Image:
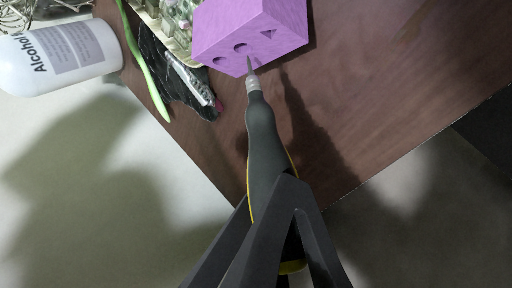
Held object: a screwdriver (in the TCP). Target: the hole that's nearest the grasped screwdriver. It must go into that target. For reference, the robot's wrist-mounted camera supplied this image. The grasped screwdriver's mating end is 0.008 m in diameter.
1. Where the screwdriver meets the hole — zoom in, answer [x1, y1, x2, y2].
[200, 0, 300, 100]
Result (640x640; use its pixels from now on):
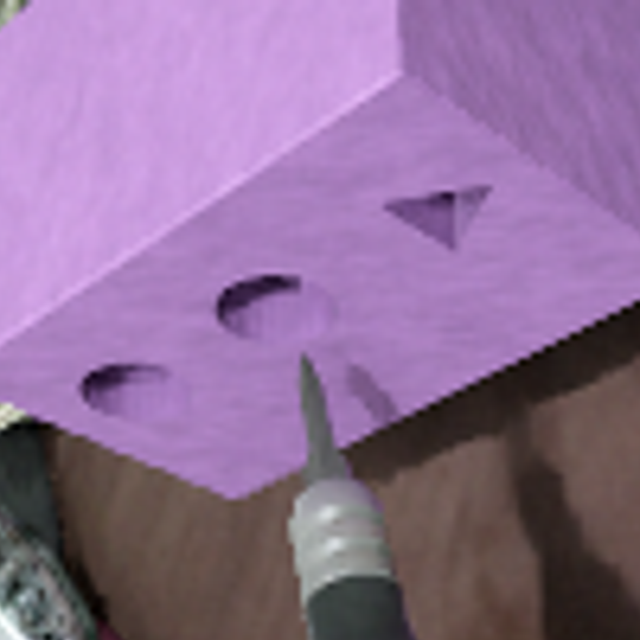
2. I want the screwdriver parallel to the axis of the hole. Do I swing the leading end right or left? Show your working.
Leading end at [304, 356]
20 mm back along its center line: [343, 551]
If it were straight, that would be at [305, 576]
The difference has a component of 37.4 px right
At about 12.32 px/mm, that's 37.4 / 12.32 = 3.0 mm
Its tail end leans asin(3.0 / 20) = 9° that way, so its leading end points left
Answer: right
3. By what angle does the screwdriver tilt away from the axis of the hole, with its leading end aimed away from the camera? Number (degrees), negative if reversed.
+10
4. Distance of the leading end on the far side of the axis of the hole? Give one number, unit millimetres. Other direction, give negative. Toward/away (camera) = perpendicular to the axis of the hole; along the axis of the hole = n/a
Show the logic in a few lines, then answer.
Leading end at [304, 356], hole at [276, 311]
Gap along the axis ≈ 4.6 mm
Pushed straight in, it lands at [304, 306]
Its miss has a component of 4.5 px closer to the camera
Scale that way ≈ 6.5 px/mm
Offset = 4.5 / 6.5 = 0.7 mm
Answer: -0.7
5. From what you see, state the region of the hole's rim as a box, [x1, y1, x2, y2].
[214, 275, 338, 344]
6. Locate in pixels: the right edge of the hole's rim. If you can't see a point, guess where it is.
[338, 311]
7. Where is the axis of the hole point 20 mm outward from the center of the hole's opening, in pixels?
[276, 527]
